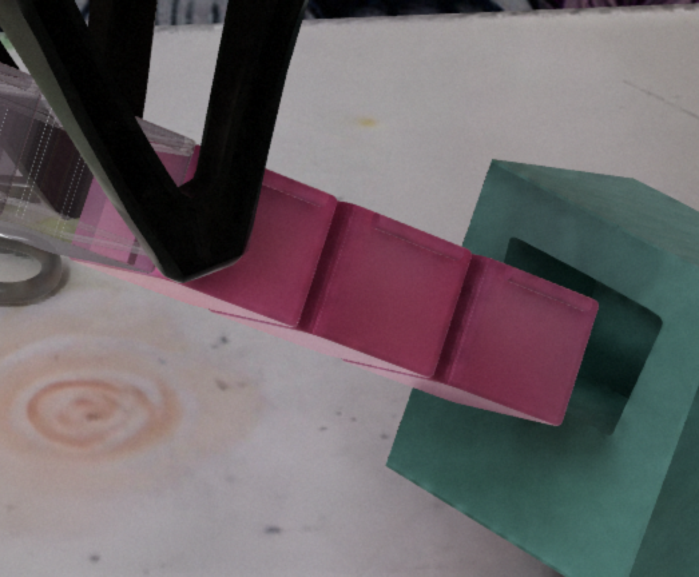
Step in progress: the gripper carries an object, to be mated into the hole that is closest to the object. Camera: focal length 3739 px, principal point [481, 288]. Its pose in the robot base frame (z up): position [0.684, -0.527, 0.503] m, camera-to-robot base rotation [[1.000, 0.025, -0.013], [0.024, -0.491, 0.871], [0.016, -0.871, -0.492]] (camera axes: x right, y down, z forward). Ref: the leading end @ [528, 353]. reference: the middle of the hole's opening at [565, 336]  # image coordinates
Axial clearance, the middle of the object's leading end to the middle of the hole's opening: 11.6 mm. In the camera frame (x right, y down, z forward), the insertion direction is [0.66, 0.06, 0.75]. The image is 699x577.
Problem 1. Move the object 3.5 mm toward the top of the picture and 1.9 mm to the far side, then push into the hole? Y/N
No. Swing the object's back end 13° toward the bottom of the picture and 10° to the near side, pivoting on its leading end. Roll it 14° clockwise, as seen from its back end. Then make that move, and push it straight in.
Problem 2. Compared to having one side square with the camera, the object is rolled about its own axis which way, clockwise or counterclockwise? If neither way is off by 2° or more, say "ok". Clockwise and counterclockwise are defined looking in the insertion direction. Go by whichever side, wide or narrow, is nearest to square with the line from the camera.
counterclockwise
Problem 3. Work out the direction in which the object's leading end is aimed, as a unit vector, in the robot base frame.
[0.74, 0.39, -0.54]
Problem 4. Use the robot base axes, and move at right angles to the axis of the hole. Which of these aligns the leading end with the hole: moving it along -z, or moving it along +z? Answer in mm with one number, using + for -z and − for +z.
-2.5
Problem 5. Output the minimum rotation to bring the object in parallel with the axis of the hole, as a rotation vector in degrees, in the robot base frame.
[11, -3, 13]
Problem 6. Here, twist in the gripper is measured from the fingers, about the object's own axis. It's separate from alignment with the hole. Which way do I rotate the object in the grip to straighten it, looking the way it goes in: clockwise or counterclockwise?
clockwise
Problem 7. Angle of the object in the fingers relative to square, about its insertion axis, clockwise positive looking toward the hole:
-9°
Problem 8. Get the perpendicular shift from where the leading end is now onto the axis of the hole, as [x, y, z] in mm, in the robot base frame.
[-1.2, 2.9, 2.5]
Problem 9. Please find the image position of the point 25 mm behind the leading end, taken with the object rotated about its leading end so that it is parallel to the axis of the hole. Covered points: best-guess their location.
[432, 346]
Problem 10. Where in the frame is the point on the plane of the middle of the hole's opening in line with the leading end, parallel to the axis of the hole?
[571, 357]
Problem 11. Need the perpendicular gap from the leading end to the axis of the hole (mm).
4.0
